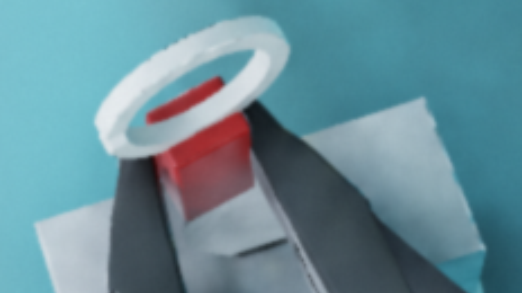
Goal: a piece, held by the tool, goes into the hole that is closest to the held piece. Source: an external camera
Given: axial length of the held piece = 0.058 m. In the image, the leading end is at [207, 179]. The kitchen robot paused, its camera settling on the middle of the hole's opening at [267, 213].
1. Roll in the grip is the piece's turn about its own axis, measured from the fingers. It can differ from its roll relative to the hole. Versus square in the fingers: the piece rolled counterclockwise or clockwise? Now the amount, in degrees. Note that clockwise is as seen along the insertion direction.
Counterclockwise, 9°
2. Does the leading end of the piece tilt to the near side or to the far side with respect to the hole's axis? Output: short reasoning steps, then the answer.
Leading end at [207, 179]
50 mm back along its center line: [189, 69]
If it were straight, that would be at [189, 60]
The difference has a component of 8.3 px to the near side
At about 6.3 px/mm, that's 8.3 / 6.3 = 1.3 mm
Its top leans asin(1.3 / 50) = 1° that way, so its leading end points to the far side
Answer: Far side
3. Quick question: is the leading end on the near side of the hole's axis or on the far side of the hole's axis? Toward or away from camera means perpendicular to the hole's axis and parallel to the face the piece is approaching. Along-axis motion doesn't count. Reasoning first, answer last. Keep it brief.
Leading end at [207, 179], hole at [267, 213]
Gap along the axis ≈ 2.8 mm
Pushed straight in, it lands at [207, 184]
Its miss has a component of 35.1 px to the far side
Scale that way ≈ 5.57 px/mm
Offset = 35.1 / 5.57 = 6.3 mm
Answer: Far side
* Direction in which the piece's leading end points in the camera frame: [0.07, 0.33, 0.94]
